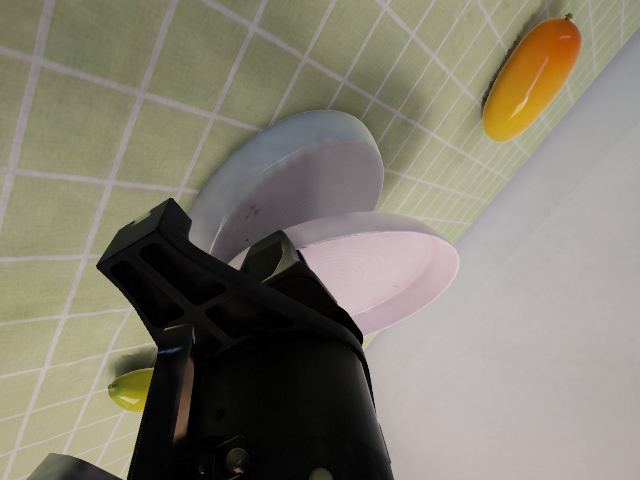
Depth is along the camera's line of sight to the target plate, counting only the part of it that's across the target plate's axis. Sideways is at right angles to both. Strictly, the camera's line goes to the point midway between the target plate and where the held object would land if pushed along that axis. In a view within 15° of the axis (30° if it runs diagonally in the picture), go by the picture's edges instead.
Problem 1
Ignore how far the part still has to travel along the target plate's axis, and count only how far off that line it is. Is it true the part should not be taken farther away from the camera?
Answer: Yes
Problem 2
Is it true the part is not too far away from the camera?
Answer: No
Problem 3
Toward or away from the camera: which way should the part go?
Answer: Toward the camera
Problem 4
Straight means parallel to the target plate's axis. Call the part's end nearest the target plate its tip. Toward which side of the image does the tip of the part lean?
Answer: Right
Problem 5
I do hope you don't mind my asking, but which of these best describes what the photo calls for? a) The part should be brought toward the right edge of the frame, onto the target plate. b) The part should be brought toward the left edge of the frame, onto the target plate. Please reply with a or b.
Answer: a
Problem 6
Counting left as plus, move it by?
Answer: -11.4 mm
